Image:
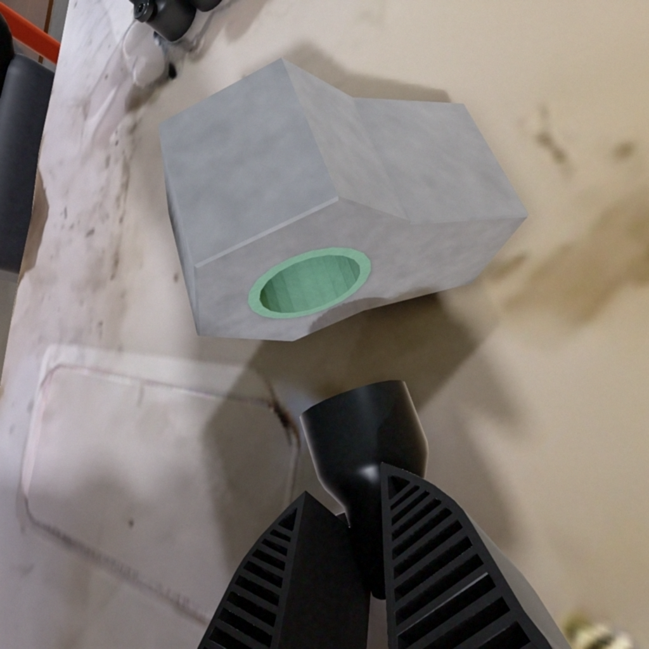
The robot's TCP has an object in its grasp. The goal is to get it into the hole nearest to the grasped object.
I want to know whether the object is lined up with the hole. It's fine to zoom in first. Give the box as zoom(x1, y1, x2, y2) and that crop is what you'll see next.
zoom(110, 130, 510, 530)
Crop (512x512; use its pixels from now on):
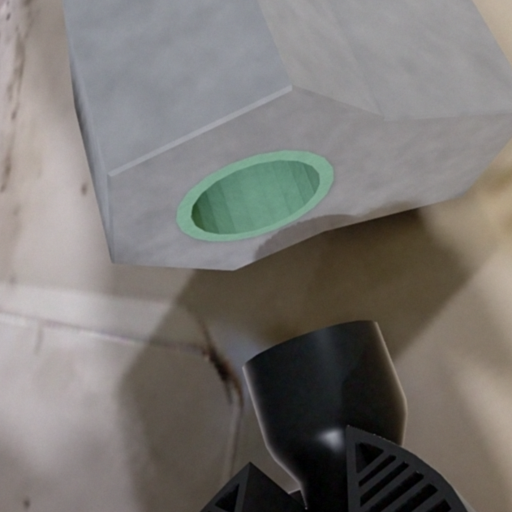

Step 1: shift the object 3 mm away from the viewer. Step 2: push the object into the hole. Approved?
Not yet. That move goes the wrong way. Tilt the object's tail end 3.4 deg toward the viewer, pivoting on its leading end. Shift the object 3 mm toward the viewer. Then slide it straight in.
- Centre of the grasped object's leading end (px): [310, 347]
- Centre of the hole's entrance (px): [256, 200]
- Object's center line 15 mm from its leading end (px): [337, 426]
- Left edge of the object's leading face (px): [243, 369]
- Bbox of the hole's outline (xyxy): [190, 160, 320, 234]
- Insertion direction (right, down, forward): [-0.31, -0.87, 0.39]
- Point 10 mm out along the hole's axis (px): [271, 243]
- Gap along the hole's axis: 31 mm
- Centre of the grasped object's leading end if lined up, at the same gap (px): [306, 343]
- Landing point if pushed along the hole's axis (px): [260, 206]
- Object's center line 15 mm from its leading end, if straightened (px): [337, 425]
